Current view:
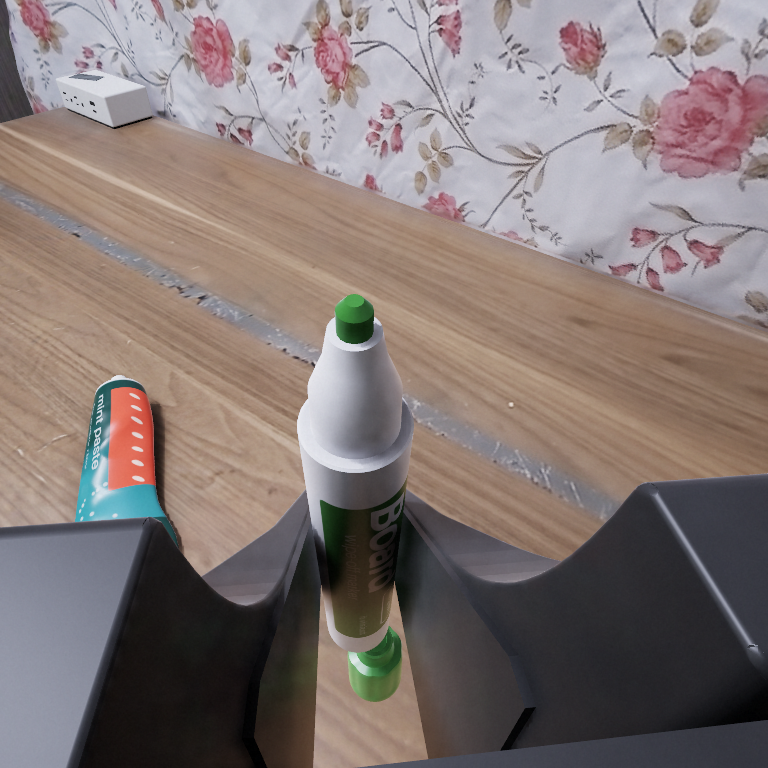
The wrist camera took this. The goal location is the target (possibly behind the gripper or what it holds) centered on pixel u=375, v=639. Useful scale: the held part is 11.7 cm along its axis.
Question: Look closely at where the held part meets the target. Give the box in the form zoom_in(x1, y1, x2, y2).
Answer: zoom_in(290, 540, 440, 690)
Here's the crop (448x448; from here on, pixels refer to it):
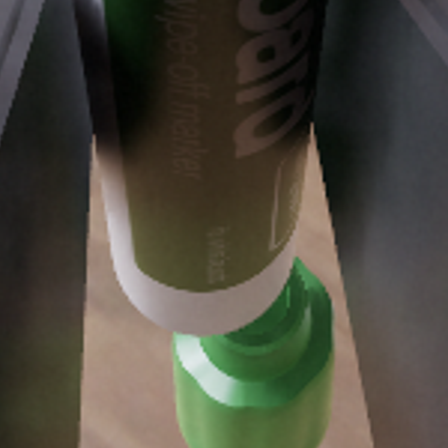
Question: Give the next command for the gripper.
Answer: Tilt the held part's rear end 6° away from the camera, pivoting on its leading end. Move the held part 4.7 mm right. Then push it straight on.
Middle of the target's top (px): (254, 297)
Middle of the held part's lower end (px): (204, 239)
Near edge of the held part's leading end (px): (205, 338)
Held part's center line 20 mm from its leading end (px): (203, 162)
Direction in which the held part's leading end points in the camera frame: [-0.03, 0.65, 0.76]
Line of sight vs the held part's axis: 17°
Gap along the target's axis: 13.7 mm
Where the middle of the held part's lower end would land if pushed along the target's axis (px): (207, 299)
